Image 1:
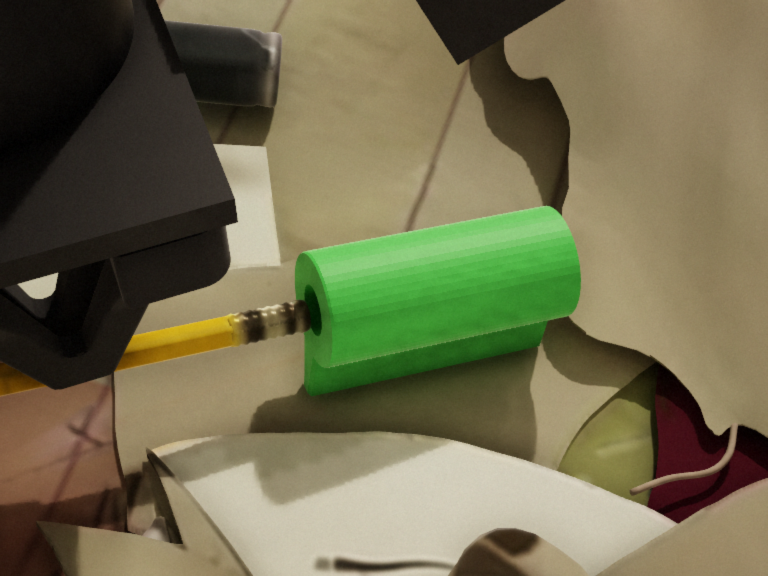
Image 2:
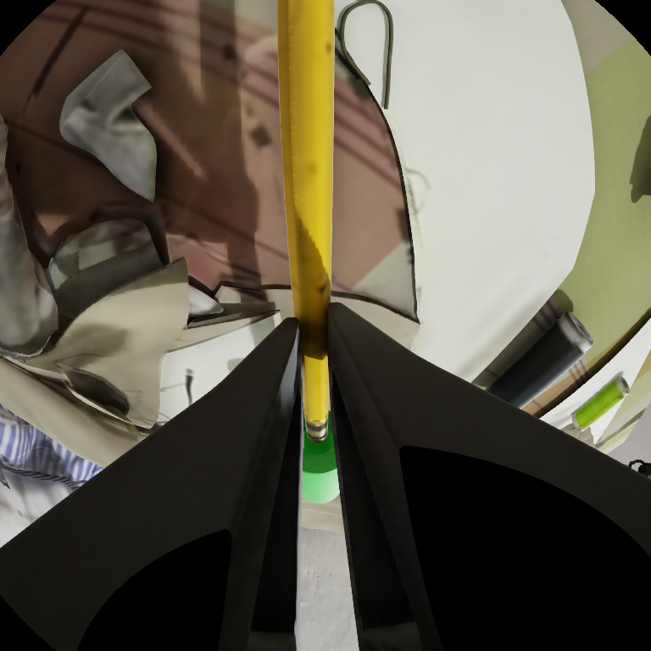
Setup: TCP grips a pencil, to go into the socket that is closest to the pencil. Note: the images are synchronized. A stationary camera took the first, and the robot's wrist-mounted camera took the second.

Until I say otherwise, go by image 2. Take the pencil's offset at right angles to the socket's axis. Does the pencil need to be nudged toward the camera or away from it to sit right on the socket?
Toward it
